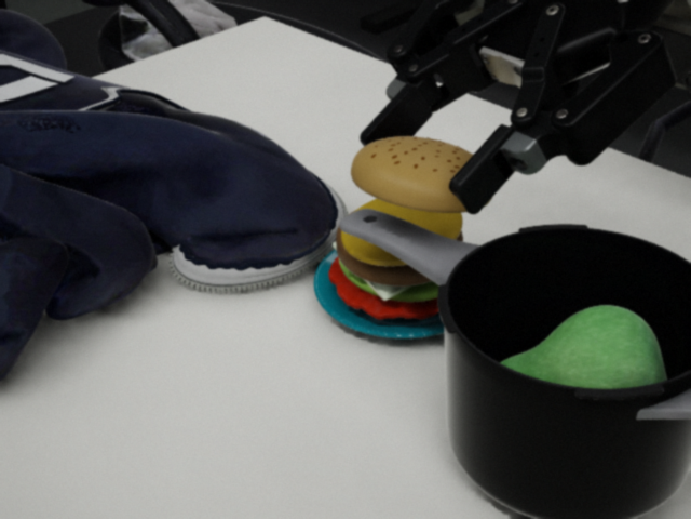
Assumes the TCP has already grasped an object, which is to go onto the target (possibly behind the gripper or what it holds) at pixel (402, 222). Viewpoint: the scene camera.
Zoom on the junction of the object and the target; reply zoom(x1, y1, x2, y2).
zoom(260, 119, 660, 519)
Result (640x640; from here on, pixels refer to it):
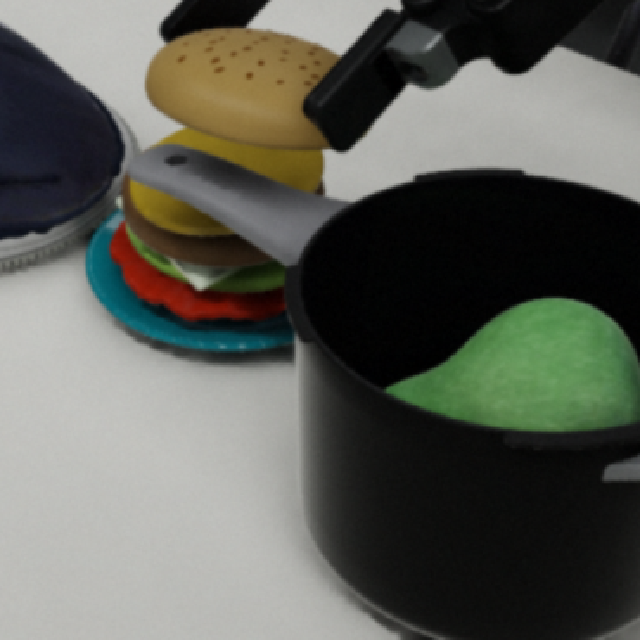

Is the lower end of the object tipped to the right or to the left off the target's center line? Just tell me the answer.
Left

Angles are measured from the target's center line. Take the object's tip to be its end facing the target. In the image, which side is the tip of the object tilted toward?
Left

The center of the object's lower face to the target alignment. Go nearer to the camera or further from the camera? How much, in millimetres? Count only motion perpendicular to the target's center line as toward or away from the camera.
Further, 43 mm

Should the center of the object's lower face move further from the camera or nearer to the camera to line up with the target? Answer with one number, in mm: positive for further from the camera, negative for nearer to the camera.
43

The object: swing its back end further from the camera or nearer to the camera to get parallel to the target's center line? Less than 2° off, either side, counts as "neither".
Nearer

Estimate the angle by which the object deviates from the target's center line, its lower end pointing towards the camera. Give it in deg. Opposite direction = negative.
11.7

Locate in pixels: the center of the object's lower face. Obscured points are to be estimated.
(257, 109)

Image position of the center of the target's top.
(227, 166)

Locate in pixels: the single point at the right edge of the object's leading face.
(369, 126)

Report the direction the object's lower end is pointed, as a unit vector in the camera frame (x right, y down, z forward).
[-0.14, 0.90, 0.41]

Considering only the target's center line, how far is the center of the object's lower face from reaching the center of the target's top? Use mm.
48 mm

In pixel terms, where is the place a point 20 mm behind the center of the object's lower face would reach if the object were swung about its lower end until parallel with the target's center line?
(258, 49)

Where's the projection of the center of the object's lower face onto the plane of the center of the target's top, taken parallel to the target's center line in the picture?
(254, 240)
